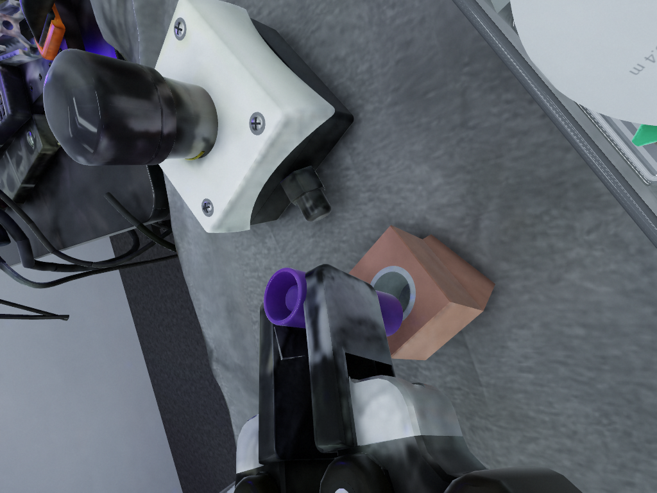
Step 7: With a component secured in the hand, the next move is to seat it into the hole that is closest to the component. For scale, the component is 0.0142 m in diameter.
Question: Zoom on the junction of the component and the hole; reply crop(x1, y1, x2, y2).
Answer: crop(180, 180, 450, 450)
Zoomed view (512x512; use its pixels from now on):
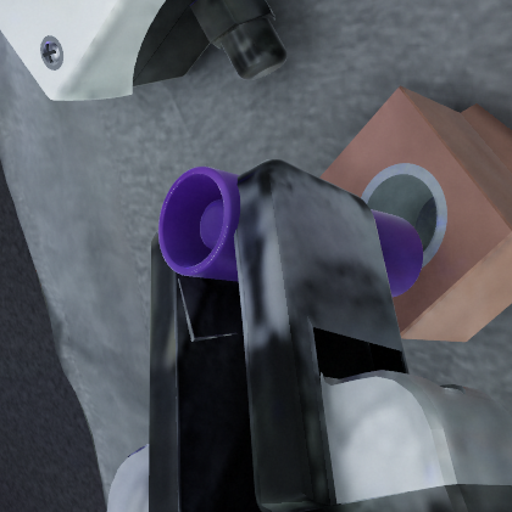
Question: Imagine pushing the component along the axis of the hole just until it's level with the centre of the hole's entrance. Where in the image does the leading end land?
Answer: (423, 262)
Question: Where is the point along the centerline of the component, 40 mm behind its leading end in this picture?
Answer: (218, 224)
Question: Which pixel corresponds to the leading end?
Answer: (388, 255)
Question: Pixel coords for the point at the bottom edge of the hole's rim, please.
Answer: (390, 263)
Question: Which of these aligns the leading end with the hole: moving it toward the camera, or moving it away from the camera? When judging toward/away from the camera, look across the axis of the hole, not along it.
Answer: away
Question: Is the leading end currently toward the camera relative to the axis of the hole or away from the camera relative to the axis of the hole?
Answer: toward
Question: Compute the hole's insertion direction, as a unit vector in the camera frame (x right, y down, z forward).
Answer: [0.73, 0.24, 0.63]
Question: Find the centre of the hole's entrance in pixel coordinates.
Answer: (398, 218)
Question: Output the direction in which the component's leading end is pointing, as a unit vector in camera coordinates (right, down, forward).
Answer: [0.67, 0.24, 0.70]
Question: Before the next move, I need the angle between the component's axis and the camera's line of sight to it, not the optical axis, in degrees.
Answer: 33.5°
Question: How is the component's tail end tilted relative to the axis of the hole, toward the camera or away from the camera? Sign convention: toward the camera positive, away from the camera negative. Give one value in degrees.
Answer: +5.4
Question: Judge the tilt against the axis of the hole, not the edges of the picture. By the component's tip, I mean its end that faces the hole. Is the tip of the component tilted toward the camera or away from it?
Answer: away
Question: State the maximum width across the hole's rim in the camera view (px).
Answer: 91 px
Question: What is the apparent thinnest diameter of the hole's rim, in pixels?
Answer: 72 px
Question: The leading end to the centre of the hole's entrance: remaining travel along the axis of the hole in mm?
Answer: 10.5 mm
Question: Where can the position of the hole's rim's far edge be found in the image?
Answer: (364, 212)
